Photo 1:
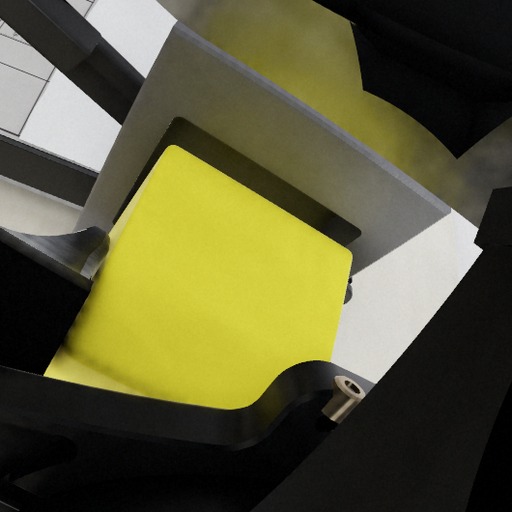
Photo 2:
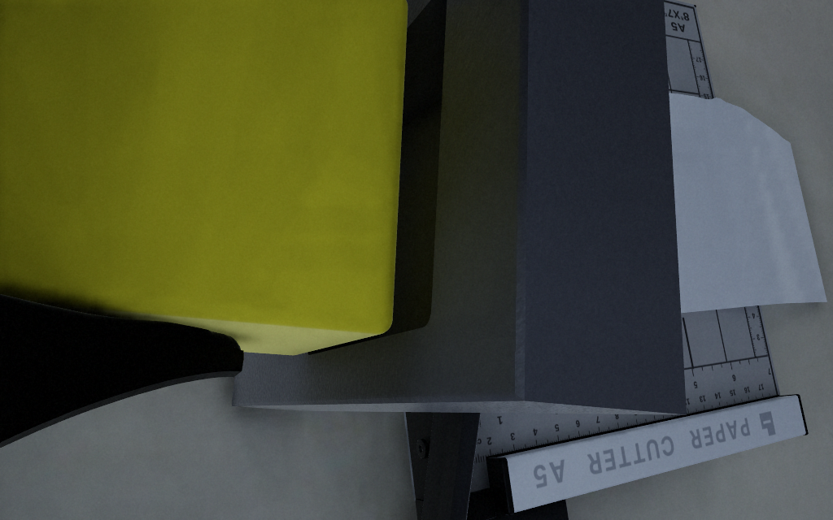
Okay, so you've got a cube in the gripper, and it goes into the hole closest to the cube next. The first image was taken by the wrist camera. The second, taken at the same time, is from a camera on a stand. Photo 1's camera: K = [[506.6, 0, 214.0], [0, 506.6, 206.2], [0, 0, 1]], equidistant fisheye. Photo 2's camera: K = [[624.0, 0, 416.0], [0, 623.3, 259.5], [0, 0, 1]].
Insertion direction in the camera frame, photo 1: [0.31, -0.72, 0.63]
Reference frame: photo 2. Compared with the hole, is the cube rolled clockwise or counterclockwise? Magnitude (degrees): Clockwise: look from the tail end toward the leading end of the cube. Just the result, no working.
Clockwise, 1 deg
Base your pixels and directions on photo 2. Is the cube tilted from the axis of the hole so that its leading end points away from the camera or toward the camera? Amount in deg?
Toward, 2 deg
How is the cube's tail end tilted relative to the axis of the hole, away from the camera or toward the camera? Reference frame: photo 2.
Away
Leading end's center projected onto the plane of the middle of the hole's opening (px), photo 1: (222, 234)
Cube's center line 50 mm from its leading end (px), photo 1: (162, 387)
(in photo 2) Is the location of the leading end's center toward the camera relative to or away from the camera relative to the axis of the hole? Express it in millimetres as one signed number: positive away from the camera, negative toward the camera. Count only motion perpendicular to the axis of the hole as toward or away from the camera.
3
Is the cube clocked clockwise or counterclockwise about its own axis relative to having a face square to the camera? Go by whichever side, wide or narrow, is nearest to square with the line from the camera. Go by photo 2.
Counterclockwise
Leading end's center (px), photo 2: (347, 202)
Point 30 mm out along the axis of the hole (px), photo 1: (191, 307)
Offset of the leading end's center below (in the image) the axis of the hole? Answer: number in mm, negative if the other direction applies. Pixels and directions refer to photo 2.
2
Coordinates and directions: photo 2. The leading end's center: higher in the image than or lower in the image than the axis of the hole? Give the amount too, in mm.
Lower, 2 mm
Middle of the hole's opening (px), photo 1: (223, 227)
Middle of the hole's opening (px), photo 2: (366, 195)
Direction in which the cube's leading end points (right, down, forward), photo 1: [0.31, -0.75, 0.58]
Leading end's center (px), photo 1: (219, 241)
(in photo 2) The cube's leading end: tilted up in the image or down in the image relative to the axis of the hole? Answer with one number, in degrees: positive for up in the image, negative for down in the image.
2
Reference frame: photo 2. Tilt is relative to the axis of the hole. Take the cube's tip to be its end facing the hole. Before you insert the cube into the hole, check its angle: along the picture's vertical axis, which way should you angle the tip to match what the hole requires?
Down
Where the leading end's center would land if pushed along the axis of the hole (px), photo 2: (360, 205)
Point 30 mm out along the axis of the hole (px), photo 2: (218, 161)
